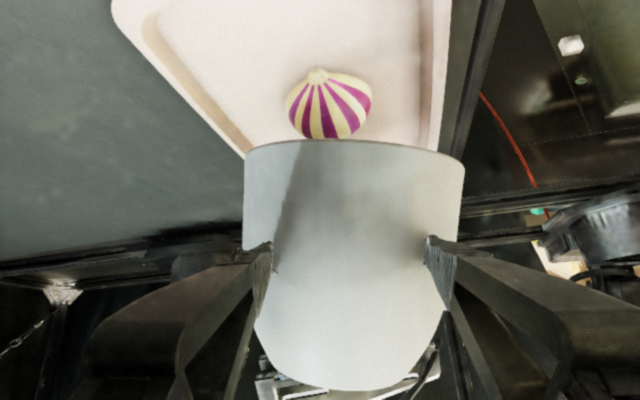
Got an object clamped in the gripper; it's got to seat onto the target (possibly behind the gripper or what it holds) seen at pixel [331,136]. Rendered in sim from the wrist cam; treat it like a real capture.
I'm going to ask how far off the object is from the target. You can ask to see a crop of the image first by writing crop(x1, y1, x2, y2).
crop(120, 0, 500, 380)
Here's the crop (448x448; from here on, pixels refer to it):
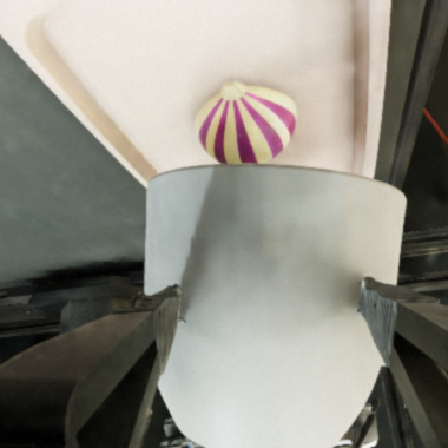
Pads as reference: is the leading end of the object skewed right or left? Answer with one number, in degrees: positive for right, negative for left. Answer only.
6
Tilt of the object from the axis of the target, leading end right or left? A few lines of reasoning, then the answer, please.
Leading end at [272, 197]
50 mm back along its center line: [266, 296]
If it were straight, that would be at [283, 293]
The difference has a component of 17.4 px left
At about 2.11 px/mm, that's 17.4 / 2.11 = 8.2 mm
Its back end leans asin(8.2 / 50) = 9° that way, so its leading end points right
Final answer: right
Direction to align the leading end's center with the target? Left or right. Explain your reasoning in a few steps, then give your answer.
Leading end at [272, 197], target at [248, 161]
Gap along the axis ≈ 23.1 mm
Pushed straight on, it lands at [268, 158]
Its miss has a component of 19.9 px right
Scale that way ≈ 1.9 px/mm
Offset = 19.9 / 1.9 = 10.5 mm
Final answer: left
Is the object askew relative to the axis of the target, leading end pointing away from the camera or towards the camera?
towards
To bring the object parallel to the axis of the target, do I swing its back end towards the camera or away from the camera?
towards
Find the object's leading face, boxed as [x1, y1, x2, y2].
[148, 159, 405, 218]
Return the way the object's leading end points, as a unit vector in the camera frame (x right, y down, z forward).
[0.08, -0.99, 0.12]
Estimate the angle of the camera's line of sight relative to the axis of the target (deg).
57°
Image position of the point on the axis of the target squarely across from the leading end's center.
[252, 199]
